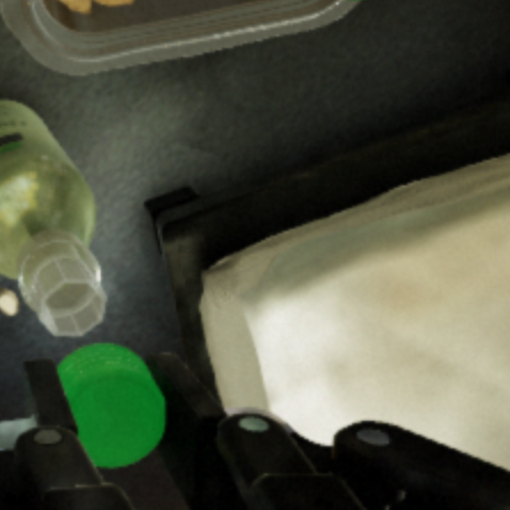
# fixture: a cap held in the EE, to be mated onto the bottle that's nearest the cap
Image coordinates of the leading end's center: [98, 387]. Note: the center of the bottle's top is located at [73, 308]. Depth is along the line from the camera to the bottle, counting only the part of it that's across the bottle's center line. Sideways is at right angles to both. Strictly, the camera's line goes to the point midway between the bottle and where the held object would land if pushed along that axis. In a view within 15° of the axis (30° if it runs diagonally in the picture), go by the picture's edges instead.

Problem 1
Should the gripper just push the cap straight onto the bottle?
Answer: No. Swing the cap's rear end 12.3° further from the camera, pivoting on its leading end. Shift the cap 2 mm to the right and 4 mm nearer to the camera. Then guide it straight on.
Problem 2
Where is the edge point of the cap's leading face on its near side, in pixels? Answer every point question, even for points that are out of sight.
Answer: [79, 345]
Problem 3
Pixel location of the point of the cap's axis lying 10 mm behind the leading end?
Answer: [106, 405]
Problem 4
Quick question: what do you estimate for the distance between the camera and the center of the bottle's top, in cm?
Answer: 19.9 cm
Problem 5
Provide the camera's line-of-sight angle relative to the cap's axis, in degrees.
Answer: 27.3
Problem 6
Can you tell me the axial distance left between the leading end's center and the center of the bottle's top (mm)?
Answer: 32
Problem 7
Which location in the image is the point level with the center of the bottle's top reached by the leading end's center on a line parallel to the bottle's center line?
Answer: [70, 322]
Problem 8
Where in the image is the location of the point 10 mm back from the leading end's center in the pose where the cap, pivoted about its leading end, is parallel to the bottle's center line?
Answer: [109, 412]
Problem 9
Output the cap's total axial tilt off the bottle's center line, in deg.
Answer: 12.3
